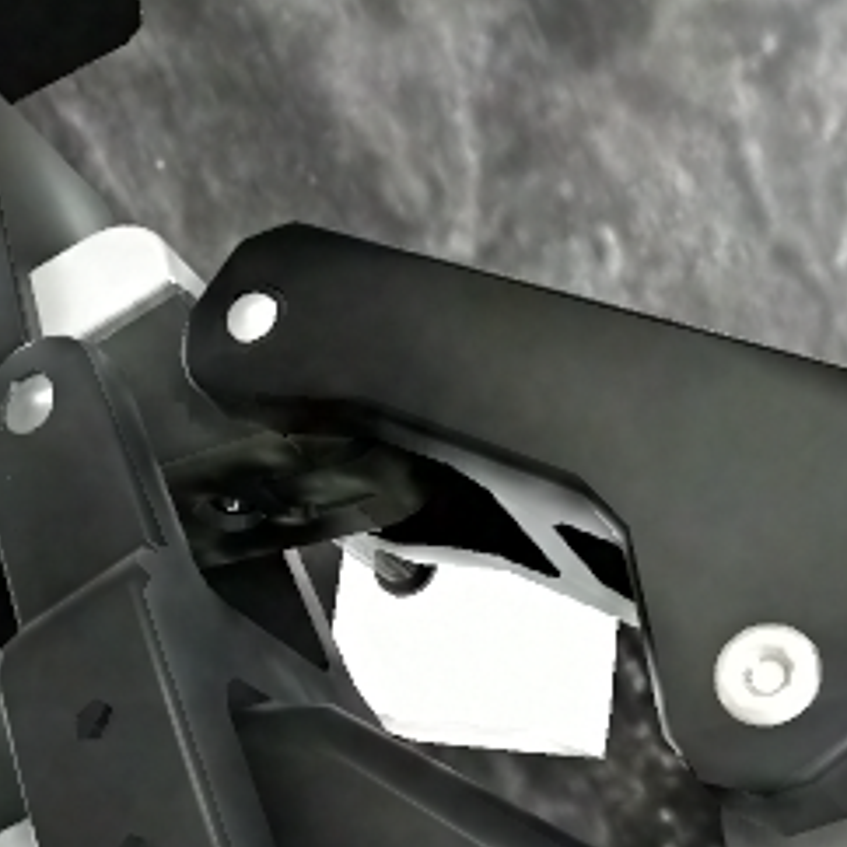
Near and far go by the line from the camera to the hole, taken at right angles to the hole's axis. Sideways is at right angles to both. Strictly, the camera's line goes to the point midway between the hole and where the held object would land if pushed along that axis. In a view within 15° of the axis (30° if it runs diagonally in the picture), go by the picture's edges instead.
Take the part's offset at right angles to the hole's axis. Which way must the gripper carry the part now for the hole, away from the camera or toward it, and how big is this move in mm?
Away from the camera, 2.4 mm.
